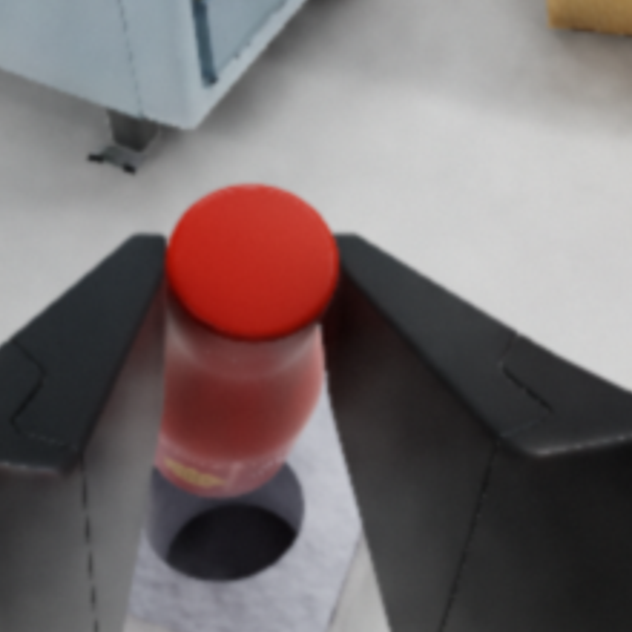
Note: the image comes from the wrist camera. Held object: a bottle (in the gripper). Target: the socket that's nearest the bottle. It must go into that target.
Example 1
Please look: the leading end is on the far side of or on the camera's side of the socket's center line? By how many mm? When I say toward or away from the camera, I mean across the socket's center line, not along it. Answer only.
Far side, 14 mm

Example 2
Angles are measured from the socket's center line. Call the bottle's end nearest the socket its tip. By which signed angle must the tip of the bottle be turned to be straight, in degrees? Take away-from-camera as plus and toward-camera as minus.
-17°

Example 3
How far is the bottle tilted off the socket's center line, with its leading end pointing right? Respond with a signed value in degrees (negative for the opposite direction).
-5

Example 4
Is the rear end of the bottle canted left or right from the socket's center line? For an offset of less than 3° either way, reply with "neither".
Right

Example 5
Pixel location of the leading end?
[218, 429]

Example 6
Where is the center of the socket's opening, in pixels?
[222, 507]

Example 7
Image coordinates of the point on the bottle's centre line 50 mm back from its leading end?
[235, 351]

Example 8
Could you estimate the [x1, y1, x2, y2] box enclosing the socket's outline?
[141, 438, 304, 582]

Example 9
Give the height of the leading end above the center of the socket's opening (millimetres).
5 mm

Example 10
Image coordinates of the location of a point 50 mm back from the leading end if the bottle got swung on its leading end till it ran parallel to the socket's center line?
[187, 268]

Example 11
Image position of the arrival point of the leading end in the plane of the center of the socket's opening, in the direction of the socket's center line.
[220, 440]

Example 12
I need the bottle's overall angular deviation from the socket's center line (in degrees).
18°
